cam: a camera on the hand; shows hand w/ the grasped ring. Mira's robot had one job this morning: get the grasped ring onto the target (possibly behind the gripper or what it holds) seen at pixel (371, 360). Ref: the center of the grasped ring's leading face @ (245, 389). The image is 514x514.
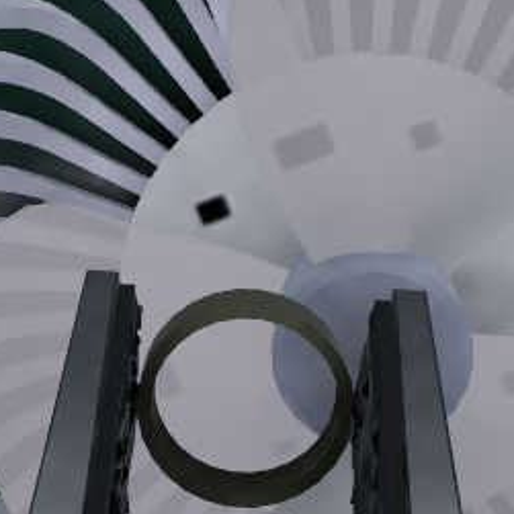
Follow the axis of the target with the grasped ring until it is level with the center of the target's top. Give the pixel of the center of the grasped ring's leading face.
(253, 344)
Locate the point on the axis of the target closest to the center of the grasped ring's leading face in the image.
(377, 407)
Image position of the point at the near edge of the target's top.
(376, 266)
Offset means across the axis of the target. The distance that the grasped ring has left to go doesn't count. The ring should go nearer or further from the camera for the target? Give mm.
Further, 1.8 mm.
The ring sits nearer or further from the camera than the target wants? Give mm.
Nearer, 1.8 mm.
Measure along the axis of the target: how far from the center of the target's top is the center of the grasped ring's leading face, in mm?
20.6 mm
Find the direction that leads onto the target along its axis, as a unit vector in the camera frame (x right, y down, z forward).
[0.13, -0.28, 0.95]
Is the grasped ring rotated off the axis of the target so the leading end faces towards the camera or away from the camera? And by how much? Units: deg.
1 degree towards
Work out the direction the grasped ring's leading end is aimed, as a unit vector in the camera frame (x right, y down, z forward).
[0.07, -0.30, 0.95]
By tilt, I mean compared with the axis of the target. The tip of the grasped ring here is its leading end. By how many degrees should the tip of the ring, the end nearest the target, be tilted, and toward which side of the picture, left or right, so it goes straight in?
4° to the right
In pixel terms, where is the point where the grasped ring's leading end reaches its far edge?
(243, 484)
